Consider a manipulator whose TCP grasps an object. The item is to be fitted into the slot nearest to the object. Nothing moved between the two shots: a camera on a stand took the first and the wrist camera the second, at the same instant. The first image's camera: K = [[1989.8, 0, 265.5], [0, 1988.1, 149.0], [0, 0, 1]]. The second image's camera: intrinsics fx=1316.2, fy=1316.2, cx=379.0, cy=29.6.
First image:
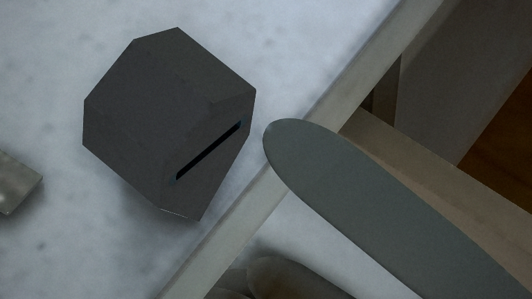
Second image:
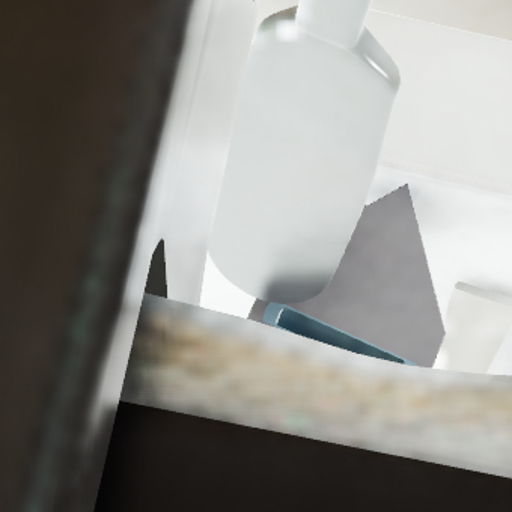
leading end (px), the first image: (269, 124)
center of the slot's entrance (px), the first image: (208, 149)
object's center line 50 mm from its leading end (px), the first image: (407, 237)
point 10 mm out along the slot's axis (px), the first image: (235, 172)
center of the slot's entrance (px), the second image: (340, 342)
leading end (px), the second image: (255, 295)
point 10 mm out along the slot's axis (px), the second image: (348, 327)
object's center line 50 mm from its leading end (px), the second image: (288, 191)
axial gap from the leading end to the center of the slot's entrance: 5.8 mm
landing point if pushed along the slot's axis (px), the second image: (252, 304)
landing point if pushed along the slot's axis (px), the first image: (253, 112)

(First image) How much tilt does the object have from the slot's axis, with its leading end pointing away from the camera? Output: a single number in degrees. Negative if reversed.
0

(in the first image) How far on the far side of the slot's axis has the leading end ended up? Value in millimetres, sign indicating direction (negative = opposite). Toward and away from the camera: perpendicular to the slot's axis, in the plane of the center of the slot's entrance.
8.8

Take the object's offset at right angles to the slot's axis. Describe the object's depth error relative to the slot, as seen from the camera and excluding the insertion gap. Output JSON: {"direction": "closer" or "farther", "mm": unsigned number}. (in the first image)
{"direction": "farther", "mm": 8.8}

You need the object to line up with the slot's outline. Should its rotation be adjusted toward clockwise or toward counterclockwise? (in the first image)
It should be adjusted toward clockwise.

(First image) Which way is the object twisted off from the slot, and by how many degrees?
Counterclockwise, 2°

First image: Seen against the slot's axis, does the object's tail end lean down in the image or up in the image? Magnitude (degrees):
down, 1°

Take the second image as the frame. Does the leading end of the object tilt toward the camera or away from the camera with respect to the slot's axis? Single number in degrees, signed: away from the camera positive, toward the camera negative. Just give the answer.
-1
